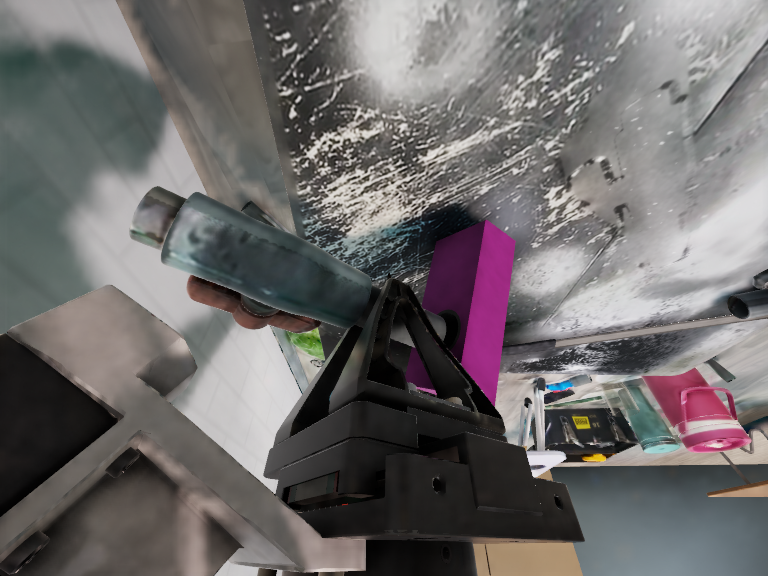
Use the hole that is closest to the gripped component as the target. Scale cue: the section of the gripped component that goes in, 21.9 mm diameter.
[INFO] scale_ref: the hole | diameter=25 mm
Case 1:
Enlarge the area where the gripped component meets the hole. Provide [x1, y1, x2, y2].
[250, 220, 470, 440]
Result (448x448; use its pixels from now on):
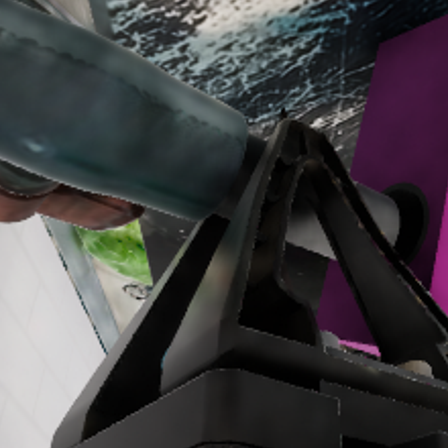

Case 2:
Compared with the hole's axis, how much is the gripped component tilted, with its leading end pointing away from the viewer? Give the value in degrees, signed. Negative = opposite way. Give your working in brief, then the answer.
Leading end at (373, 232)
50 mm back along its center line: (221, 168)
If it were straight, that would be at (223, 166)
The difference has a component of 0.3 px away from the viewer
At about 1.55 px/mm, that's 0.3 / 1.55 = 0.2 mm
Its rear end leans asin(0.2 / 50) = 0° that way
So: 0

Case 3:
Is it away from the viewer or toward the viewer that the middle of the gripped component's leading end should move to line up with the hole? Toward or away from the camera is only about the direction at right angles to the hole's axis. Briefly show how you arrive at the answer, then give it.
Leading end at (373, 232), hole at (391, 228)
Gap along the axis ≈ 7.8 mm
Pushed straight in, it lands at (393, 241)
Its miss has a component of 6.3 px toward the viewer
Scale that way ≈ 2.25 px/mm
Offset = 6.3 / 2.25 = 2.8 mm
So: Away

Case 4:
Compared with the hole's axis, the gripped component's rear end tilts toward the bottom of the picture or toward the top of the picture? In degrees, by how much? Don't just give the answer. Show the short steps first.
Leading end at (373, 232)
50 mm back along its center line: (221, 168)
If it were straight, that would be at (223, 166)
The difference has a component of 2.6 px toward the bottom of the picture
At about 4.06 px/mm, that's 2.6 / 4.06 = 0.6 mm
Its rear end leans asin(0.6 / 50) = 1° that way, so its leading end points toward the top of the picture
So: Down, 1°
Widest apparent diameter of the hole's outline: 85 px
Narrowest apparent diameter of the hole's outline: 56 px
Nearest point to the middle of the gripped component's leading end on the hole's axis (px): (371, 219)
